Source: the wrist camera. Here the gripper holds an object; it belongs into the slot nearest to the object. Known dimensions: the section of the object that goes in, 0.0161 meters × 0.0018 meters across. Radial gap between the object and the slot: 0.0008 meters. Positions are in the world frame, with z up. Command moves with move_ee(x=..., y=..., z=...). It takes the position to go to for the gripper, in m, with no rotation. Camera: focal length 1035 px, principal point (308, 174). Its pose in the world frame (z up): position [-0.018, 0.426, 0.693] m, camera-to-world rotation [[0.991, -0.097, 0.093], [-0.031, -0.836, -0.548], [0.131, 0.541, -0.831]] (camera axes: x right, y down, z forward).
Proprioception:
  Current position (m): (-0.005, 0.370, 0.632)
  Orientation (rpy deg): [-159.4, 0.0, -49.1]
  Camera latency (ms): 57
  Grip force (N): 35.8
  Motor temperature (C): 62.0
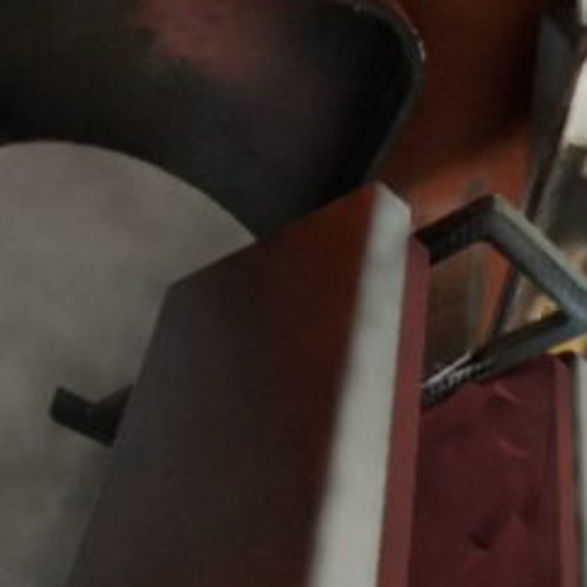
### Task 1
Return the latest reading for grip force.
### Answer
35.8 N
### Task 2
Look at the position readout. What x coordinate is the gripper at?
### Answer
-0.005 m
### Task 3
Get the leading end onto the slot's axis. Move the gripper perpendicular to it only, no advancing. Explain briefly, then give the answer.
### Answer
Now at (-0.005, 0.370, 0.632)
Move by (0.000, 0.001, -0.001)
x: -0.005 + 0.000 = -0.005
y: 0.370 + 0.001 = 0.371
z: 0.632 - 0.001 = 0.631
Answer: move_ee(x=-0.005, y=0.371, z=0.631)
